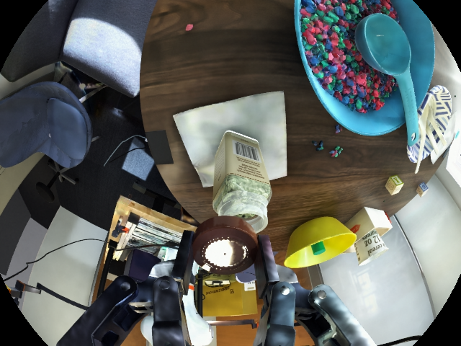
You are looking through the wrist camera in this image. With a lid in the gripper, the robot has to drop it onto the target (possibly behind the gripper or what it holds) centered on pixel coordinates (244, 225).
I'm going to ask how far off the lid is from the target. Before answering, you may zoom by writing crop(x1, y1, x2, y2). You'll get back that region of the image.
crop(130, 180, 290, 340)
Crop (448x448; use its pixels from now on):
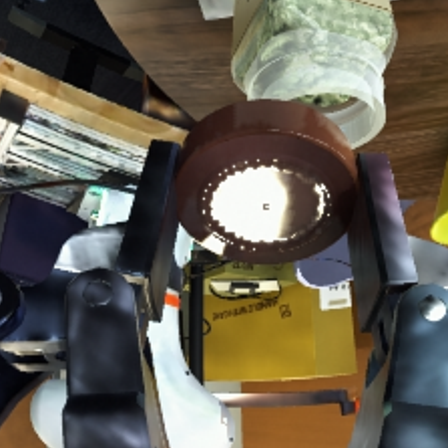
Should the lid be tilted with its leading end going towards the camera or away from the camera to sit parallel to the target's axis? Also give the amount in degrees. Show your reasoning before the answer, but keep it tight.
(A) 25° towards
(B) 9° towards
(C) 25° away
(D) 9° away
If it were straight, the lid would be seen about 65° from end-on
It's seen about 40° from end-on
Its rear end leans 65 - 40 = 25° towards the camera, so its leading end points away from the camera
So: A
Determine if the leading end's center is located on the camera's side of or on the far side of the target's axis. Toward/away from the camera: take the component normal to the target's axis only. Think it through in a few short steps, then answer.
Leading end at [266, 173], target at [319, 125]
Gap along the axis ≈ 15.7 mm
Pushed straight on, it lands at [265, 121]
Its miss has a component of 7.8 px towards the camera
Scale that way ≈ 1.89 px/mm
Offset = 7.8 / 1.89 = 4.1 mm
So: camera's side
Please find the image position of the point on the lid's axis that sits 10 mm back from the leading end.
[266, 200]
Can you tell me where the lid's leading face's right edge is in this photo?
[355, 165]
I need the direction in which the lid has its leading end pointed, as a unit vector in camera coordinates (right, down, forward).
[-0.04, -0.30, 0.95]
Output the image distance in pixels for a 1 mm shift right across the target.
3.6
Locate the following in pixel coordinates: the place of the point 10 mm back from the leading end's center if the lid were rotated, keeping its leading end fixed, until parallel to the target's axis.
[267, 210]
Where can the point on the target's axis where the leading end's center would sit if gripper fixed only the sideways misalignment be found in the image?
[324, 176]
